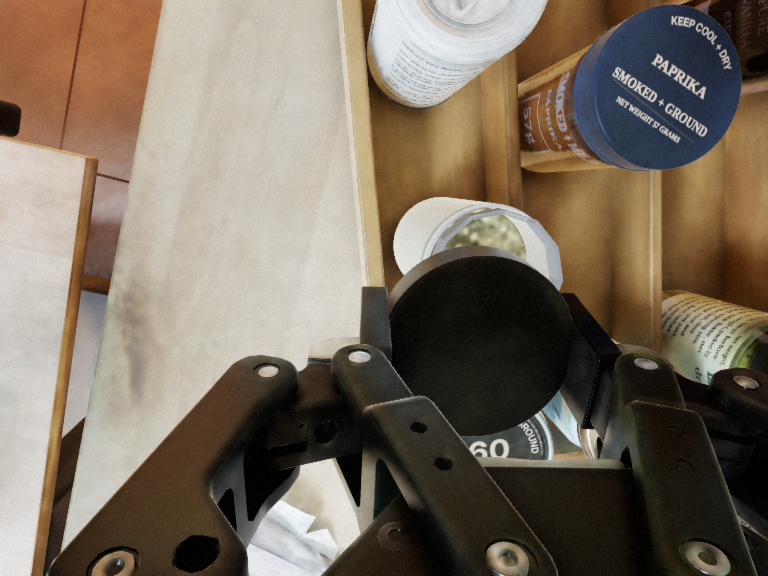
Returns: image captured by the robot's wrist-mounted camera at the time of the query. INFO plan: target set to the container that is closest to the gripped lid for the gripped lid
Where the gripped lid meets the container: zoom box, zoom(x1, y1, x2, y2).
zoom(240, 120, 680, 560)
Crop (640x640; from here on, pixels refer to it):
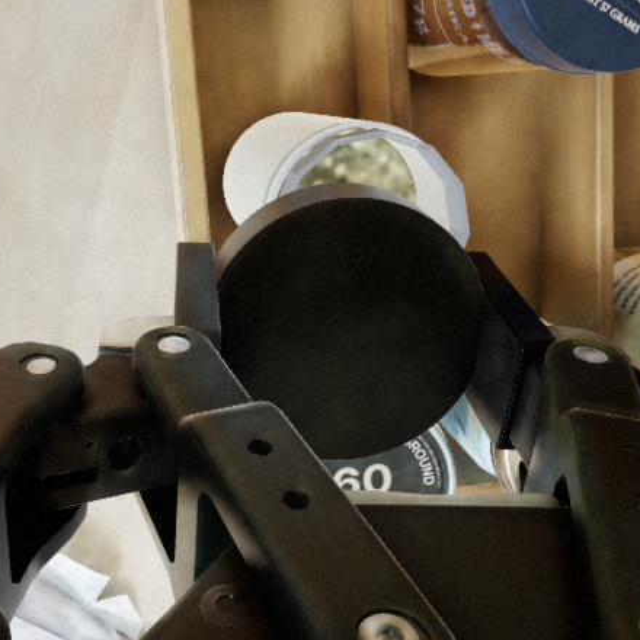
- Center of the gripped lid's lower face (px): (333, 311)
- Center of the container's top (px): (375, 228)
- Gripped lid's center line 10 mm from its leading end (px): (344, 331)
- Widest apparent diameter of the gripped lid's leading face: 266 px
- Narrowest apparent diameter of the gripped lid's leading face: 242 px
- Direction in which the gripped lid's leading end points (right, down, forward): [-0.05, -0.29, 0.96]
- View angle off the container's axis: 19 deg
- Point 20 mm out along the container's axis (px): (402, 244)
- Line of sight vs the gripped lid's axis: 24 deg
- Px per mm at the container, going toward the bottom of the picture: 4.3
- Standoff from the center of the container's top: 31 mm
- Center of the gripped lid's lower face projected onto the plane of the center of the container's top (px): (301, 276)
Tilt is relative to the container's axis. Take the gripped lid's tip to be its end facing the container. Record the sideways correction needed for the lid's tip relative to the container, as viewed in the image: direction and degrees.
Left, 2°
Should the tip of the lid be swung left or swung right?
It should be swung left.
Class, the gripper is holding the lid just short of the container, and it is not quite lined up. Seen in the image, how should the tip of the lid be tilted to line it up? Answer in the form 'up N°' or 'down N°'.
down 6°
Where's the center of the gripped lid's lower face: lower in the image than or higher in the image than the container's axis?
Lower
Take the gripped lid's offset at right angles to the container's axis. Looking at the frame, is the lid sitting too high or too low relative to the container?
Too low
